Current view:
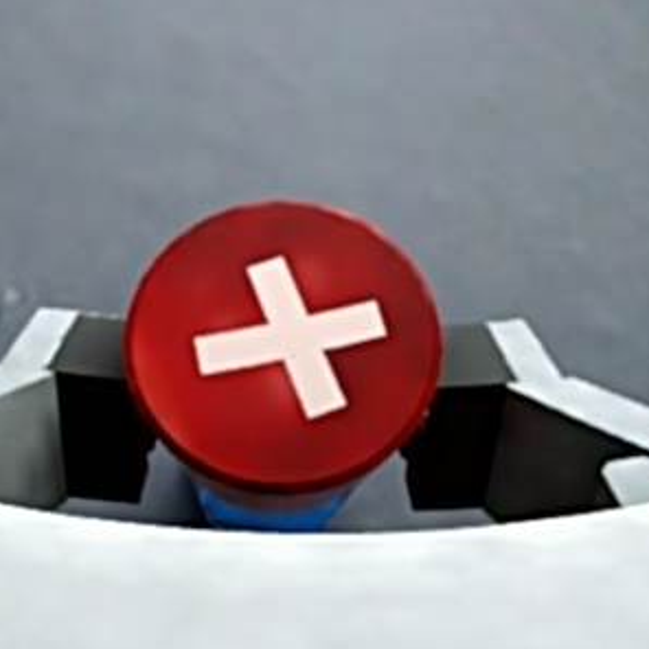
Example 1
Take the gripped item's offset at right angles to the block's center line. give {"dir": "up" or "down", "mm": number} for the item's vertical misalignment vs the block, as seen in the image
{"dir": "up", "mm": 2.6}

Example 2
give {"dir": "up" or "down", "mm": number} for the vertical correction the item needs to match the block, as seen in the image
{"dir": "down", "mm": 2.6}

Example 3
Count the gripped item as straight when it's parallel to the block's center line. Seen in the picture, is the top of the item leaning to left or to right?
left

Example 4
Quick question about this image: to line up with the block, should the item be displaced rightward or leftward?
It should be displaced rightward.

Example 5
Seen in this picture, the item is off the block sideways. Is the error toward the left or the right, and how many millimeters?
Toward the left, 2.2 mm
